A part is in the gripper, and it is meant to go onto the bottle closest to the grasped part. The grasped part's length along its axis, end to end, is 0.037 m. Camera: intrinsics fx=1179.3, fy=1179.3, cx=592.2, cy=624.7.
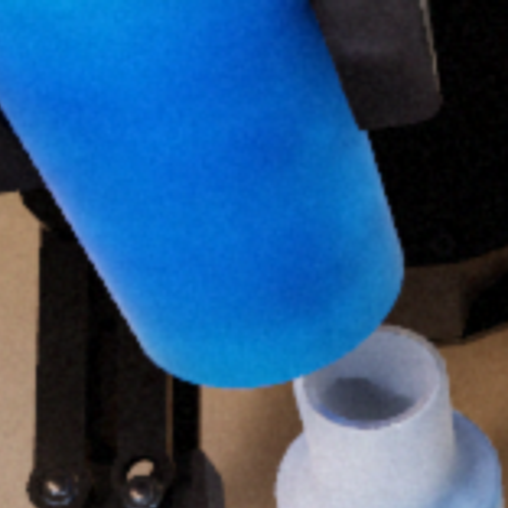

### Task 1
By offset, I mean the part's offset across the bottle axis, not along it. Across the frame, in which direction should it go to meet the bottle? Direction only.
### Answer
right

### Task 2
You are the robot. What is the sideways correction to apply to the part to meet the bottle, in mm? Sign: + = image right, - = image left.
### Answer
+7.9 mm

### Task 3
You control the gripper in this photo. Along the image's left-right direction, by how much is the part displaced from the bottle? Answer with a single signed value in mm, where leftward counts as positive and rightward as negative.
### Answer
+7.9 mm

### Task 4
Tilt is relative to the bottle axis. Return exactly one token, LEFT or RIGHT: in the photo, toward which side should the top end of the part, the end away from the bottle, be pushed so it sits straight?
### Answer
RIGHT
